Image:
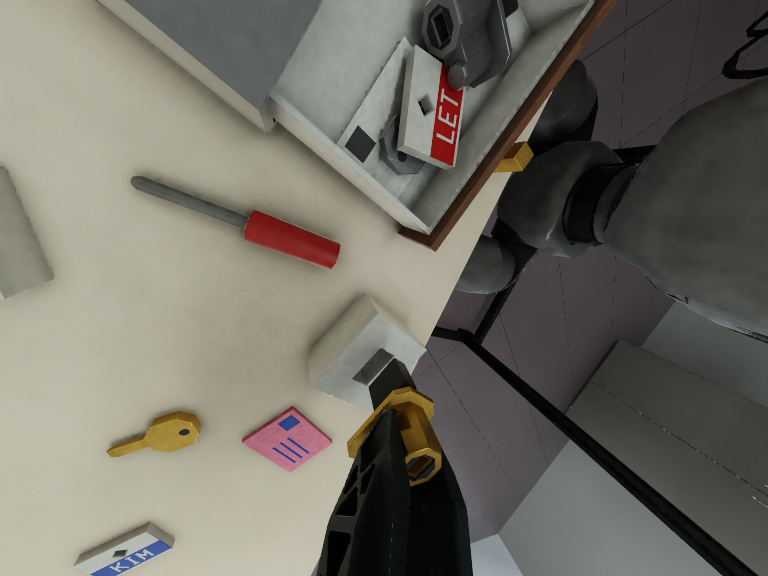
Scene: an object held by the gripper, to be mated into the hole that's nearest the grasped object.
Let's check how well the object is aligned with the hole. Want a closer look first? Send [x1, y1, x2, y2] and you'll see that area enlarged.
[260, 260, 470, 470]
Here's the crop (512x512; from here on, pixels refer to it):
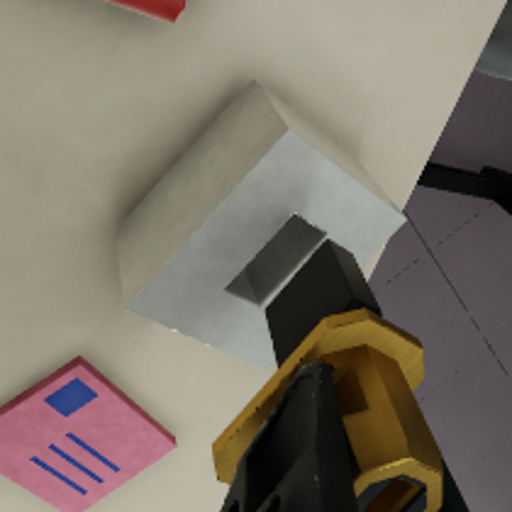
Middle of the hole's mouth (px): (276, 261)
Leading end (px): (307, 280)
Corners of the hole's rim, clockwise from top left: (295, 213), (326, 233), (259, 306), (224, 289)
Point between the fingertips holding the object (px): (364, 388)
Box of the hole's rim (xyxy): [224, 213, 326, 306]
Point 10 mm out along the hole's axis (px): (288, 285)
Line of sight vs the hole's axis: 45.1°
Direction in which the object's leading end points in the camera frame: [-0.22, -0.32, 0.92]
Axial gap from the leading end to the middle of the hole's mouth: 18.7 mm
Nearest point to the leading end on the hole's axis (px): (299, 308)
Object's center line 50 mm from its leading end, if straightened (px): (406, 470)
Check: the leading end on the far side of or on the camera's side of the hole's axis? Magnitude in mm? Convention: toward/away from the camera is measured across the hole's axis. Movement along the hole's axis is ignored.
Camera's side, 7.3 mm
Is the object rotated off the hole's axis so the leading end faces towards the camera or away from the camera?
Away
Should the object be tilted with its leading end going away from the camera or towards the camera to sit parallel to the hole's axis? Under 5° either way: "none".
Towards
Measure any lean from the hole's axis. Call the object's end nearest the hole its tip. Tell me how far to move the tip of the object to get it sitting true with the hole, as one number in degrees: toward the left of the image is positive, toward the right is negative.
5.7°
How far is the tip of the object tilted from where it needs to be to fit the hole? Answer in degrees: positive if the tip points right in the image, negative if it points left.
+5.7°
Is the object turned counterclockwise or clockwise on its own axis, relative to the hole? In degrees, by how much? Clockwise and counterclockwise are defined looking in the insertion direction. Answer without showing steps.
Counterclockwise, 4.0°
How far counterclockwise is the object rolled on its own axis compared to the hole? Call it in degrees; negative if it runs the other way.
+4.0
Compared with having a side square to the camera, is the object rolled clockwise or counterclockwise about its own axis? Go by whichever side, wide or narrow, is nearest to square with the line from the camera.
Counterclockwise
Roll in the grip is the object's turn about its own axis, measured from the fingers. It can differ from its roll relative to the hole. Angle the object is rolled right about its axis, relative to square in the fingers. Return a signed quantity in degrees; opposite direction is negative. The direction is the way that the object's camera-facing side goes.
-1.4
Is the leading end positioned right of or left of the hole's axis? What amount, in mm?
Right, 5.1 mm
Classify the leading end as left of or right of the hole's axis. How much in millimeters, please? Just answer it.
Right, 5.1 mm
